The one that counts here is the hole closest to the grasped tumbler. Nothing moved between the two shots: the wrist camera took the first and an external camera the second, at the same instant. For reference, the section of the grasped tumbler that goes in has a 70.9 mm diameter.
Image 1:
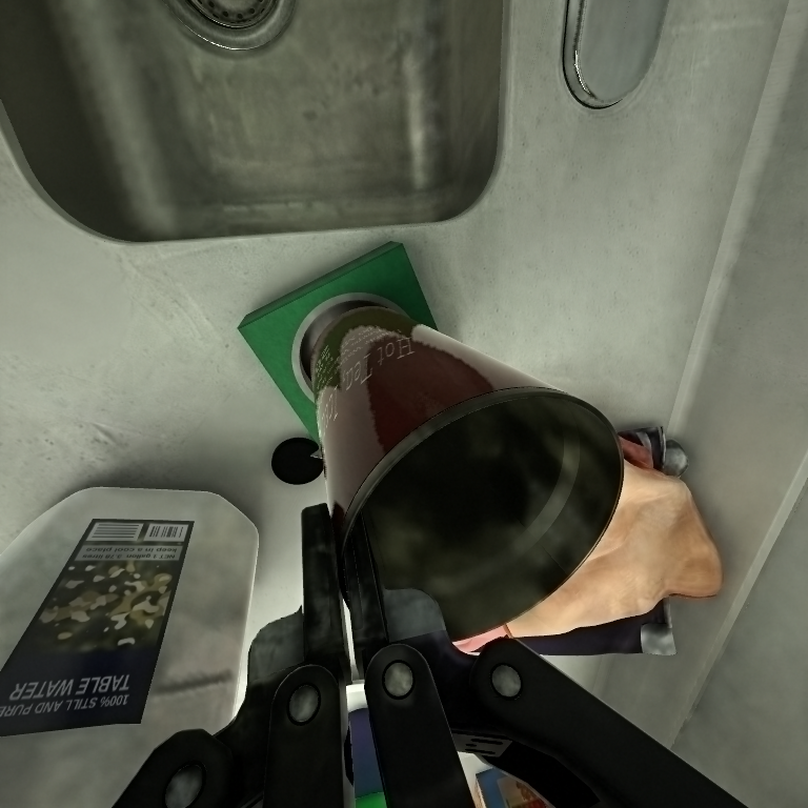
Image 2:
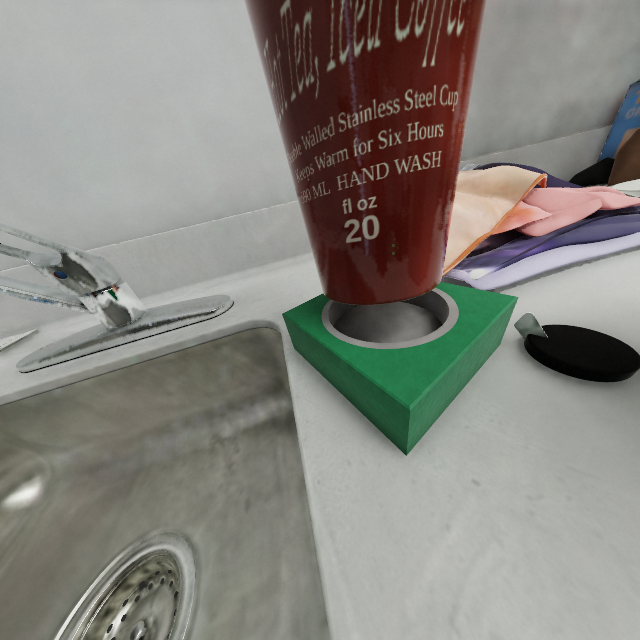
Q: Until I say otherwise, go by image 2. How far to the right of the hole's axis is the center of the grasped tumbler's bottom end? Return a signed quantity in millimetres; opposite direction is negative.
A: -3.1
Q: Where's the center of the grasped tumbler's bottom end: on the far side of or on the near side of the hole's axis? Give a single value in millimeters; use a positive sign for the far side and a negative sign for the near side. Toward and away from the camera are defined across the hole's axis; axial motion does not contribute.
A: 3.3
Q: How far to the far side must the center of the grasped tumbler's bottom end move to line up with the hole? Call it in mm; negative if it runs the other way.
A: -3.3
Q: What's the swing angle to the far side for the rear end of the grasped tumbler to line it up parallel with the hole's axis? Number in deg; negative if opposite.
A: -6
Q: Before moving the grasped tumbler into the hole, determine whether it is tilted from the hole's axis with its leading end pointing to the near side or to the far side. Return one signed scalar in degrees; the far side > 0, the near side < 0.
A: -6
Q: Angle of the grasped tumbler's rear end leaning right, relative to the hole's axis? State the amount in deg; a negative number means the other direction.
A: -1
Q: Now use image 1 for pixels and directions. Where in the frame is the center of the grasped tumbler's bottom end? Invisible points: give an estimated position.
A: [369, 364]
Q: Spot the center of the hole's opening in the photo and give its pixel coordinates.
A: [359, 359]
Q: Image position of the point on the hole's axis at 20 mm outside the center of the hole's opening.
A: [363, 370]
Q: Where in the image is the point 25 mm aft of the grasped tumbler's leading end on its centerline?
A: [380, 380]
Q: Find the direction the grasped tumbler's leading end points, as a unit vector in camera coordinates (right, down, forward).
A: [-0.32, -0.42, 0.85]
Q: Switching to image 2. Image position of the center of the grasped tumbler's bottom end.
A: [376, 283]
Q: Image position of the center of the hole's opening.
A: [382, 306]
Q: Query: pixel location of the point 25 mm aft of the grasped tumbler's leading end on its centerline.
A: [374, 241]
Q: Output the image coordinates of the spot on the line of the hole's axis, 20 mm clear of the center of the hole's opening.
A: [382, 277]
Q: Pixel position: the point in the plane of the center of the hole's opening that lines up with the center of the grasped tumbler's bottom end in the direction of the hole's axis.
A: [377, 303]
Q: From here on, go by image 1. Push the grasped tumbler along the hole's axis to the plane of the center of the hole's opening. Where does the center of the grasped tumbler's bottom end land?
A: [366, 356]
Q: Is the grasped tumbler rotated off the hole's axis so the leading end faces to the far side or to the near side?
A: near side
